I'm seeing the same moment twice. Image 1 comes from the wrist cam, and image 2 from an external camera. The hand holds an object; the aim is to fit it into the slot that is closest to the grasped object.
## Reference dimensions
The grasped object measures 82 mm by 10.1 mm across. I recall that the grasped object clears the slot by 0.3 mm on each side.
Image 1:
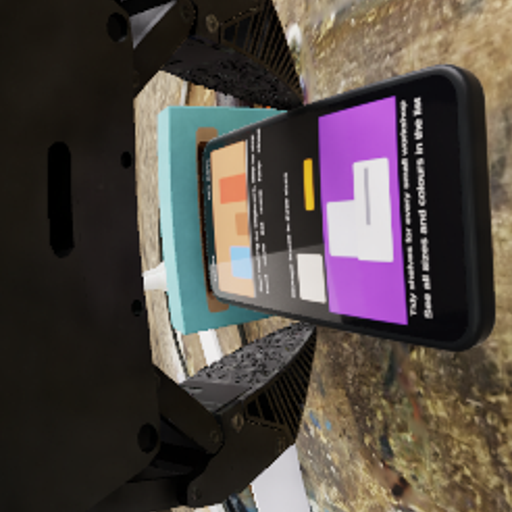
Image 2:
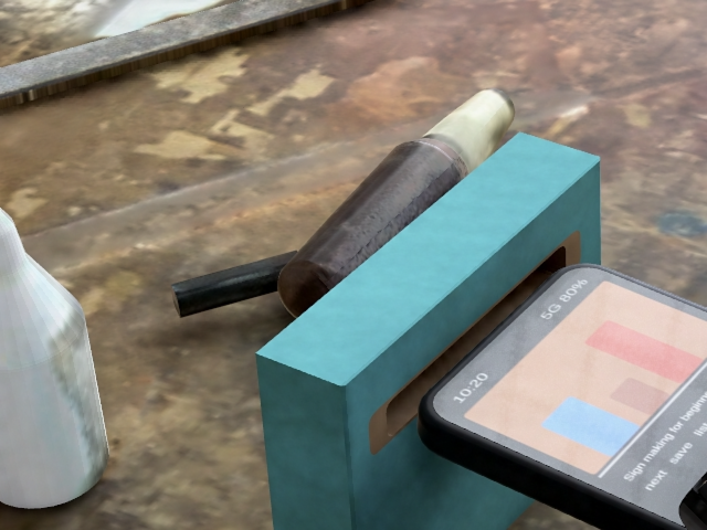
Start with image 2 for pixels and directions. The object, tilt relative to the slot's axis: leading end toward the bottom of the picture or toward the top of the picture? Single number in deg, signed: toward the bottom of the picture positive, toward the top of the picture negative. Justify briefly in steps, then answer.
Leading end at [489, 342]
50 mm back along its center line: [661, 416]
If it were straight, that would be at [660, 404]
The difference has a component of 10.5 px toward the bottom of the picture
At about 4.08 px/mm, that's 10.5 / 4.08 = 2.6 mm
Its back end leans asin(2.6 / 50) = 3° that way, so its leading end points toward the top of the picture
Final answer: -3

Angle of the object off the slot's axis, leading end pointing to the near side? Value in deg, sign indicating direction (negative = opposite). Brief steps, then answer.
If it were straight, the object would be seen about 63° from end-on
It's seen about 67° from end-on
Its back end leans 67 - 63 = 4° to the far side, so its leading end points to the near side
Final answer: 4

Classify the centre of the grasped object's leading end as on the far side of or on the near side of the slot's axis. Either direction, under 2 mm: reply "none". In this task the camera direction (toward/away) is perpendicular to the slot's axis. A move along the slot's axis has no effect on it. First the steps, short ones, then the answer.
Image 2: leading end at [489, 342], slot at [479, 337]
Image 1: leading end at [212, 221], slot at [210, 220]
Let g be the gap along the axis, d the offset away from image 2's camera, and s the offset downward in image 2
s ≈ 0.4 mm
In image 2 it looks 2.8 mm out along the axis: 0.89 g + 0.46 d = 2.8
In image 1 it looks 0.6 mm across the axis (down is positive): -0.8 d + 0.6 s = 0.6
Solving: g = 3.4 mm, d = -0.4 mm
Final answer: none

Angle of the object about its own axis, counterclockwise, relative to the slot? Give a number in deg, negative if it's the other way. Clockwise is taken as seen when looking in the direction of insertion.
-1

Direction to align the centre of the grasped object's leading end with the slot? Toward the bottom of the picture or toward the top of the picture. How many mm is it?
up, 0.4 mm
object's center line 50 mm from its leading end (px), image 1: [257, 218]
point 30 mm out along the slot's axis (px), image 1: [229, 220]
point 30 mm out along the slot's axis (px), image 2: [580, 373]
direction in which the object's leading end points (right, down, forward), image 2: [-0.82, -0.35, 0.45]
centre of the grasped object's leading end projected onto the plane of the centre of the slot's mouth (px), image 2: [478, 338]
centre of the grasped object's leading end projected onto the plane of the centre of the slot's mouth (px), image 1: [210, 221]
